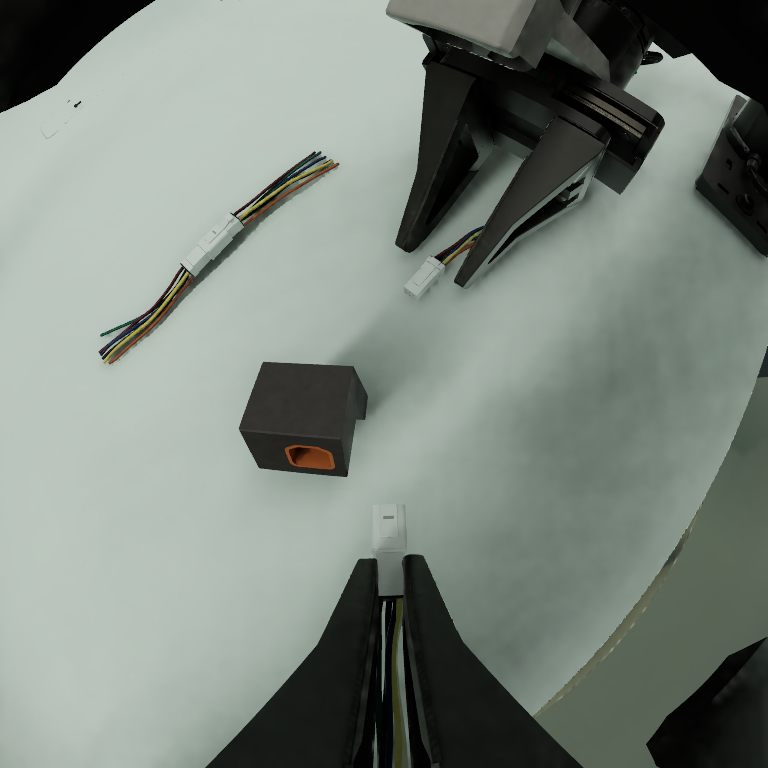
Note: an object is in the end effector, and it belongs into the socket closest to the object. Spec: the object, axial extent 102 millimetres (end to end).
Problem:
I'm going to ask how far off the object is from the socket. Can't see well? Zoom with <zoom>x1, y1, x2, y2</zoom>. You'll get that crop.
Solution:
<zoom>250, 390, 530, 670</zoom>
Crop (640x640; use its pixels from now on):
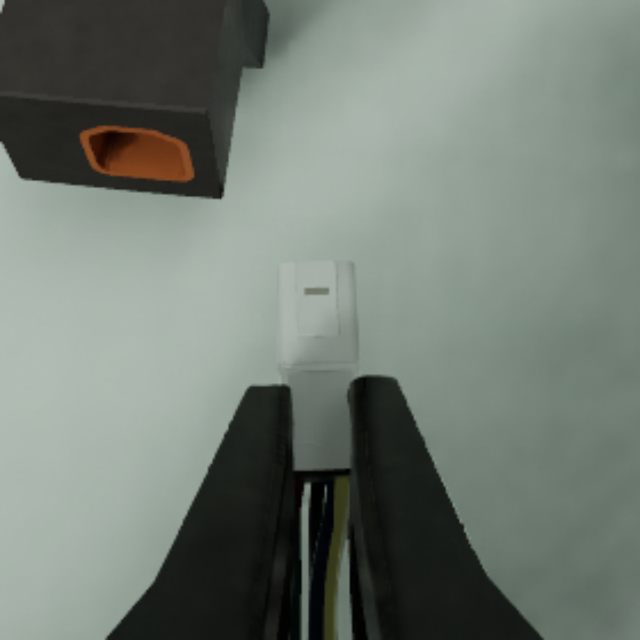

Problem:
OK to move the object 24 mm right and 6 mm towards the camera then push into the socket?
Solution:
Not yet. That move goes the wrong way. Swing the object's tail end 6.3° left, pivoting on its leading end. Shift the object 24 mm left and 6 mm towards the camera. Then guide it straight in.
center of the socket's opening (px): (137, 156)
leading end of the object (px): (315, 273)
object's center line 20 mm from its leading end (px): (321, 425)
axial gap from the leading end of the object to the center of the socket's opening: 10 mm
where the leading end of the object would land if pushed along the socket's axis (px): (321, 207)
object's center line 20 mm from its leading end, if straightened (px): (302, 424)
